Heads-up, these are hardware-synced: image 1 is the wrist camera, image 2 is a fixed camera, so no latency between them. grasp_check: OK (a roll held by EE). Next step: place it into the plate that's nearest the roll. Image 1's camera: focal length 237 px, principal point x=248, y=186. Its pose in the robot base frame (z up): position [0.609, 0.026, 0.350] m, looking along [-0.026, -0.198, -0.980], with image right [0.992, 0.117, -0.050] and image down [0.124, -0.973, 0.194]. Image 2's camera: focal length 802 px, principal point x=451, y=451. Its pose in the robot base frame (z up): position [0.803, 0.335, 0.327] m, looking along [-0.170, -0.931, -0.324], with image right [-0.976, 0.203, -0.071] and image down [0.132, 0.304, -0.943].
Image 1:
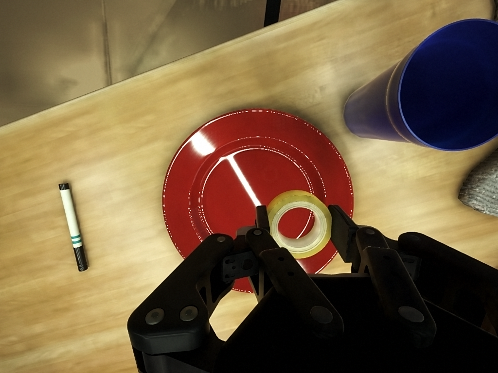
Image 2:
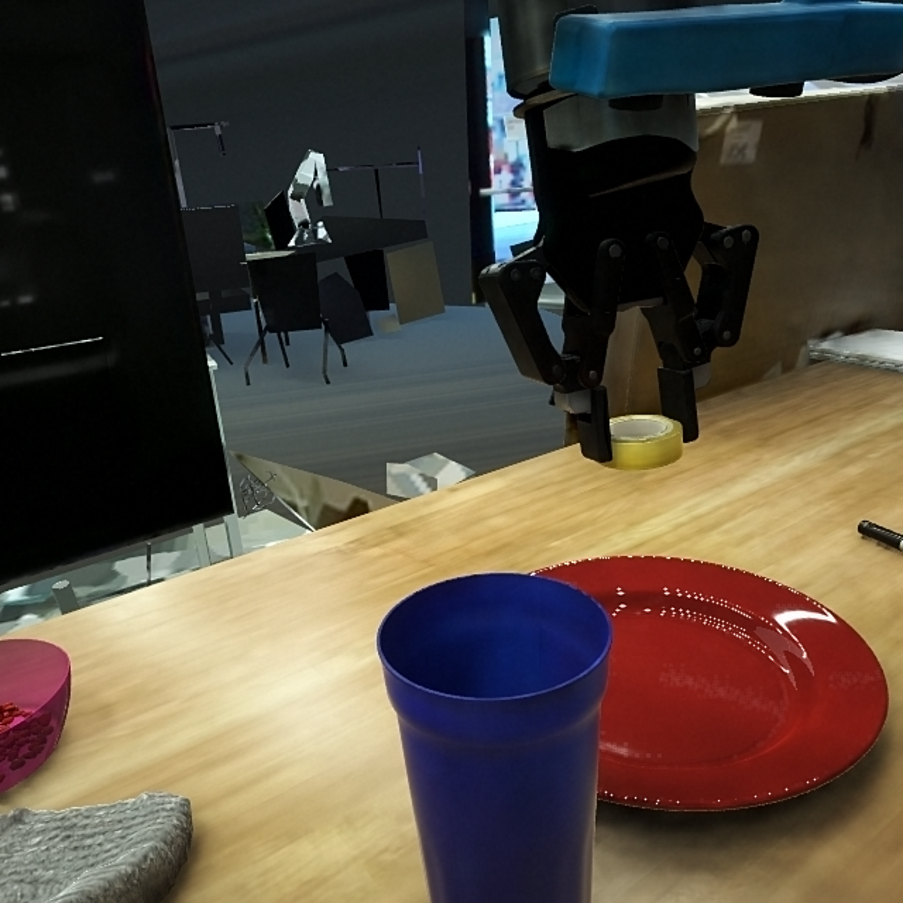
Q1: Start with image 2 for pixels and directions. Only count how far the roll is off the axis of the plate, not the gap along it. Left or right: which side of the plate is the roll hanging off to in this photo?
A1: left

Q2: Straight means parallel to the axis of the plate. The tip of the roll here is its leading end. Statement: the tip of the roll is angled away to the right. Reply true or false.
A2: true

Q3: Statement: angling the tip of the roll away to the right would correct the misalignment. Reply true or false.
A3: false

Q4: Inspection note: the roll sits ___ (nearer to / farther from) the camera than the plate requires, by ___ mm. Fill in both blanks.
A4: Nearer to, 45.1 mm

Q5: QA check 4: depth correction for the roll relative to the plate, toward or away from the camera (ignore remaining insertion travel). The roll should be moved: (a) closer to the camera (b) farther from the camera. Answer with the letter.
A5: b

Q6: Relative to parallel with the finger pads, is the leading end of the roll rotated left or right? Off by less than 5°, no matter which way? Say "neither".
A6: neither
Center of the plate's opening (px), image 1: x=256, y=206
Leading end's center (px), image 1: x=294, y=220
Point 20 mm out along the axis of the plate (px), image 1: x=255, y=211
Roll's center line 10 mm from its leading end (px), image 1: x=297, y=225
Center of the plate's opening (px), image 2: x=651, y=659
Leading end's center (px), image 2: x=637, y=454
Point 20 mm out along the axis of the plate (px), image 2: x=651, y=631
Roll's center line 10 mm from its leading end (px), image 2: x=636, y=436
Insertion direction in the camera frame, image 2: [0.07, 0.94, 0.32]
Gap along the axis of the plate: 150.9 mm
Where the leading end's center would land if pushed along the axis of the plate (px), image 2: x=636, y=703
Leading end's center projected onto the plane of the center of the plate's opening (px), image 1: x=279, y=182
